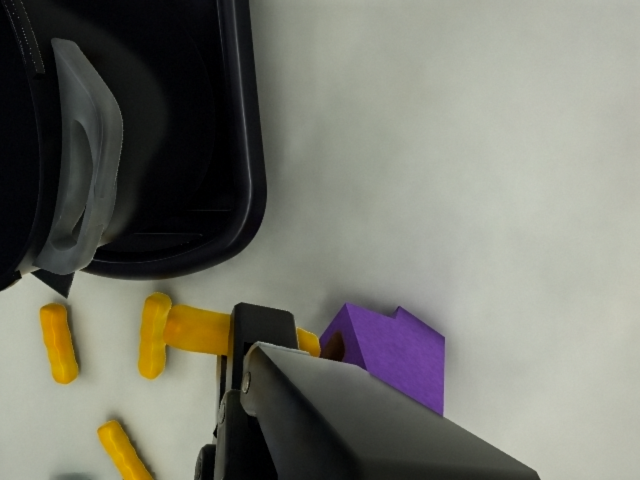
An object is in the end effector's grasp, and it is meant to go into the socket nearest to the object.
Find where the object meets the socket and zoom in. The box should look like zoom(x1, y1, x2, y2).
zoom(160, 230, 410, 480)
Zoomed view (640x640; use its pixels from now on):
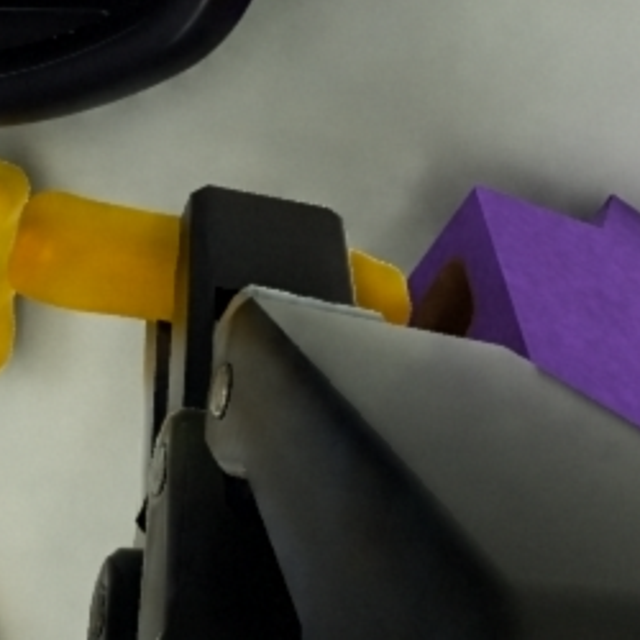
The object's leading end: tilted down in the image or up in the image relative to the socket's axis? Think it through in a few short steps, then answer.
Leading end at (400, 314)
50 mm back along its center line: (44, 245)
If it were straight, that would be at (57, 216)
The difference has a component of 31.3 px down in the image
At about 8.25 px/mm, that's 31.3 / 8.25 = 3.8 mm
Its rear end leans asin(3.8 / 50) = 4° that way, so its leading end points up in the image
So: up
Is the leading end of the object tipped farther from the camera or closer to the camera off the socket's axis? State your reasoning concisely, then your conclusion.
If it were straight, the object would be seen about 63° from end-on
It's seen about 68° from end-on
Its rear end leans 68 - 63 = 5° farther from the camera, so its leading end points closer to the camera
So: closer
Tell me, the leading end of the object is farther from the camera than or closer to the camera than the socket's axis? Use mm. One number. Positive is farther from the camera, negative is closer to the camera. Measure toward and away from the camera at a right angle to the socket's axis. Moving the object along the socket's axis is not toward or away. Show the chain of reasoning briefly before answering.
Leading end at (400, 314), socket at (443, 315)
Gap along the axis ≈ 10.3 mm
Pushed straight in, it lands at (460, 331)
Its miss has a component of 20.9 px closer to the camera
Scale that way ≈ 3.35 px/mm
Offset = 20.9 / 3.35 = 6.2 mm
So: -6.2
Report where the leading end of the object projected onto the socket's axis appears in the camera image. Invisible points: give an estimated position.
(385, 298)
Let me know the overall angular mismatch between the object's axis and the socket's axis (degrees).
6°
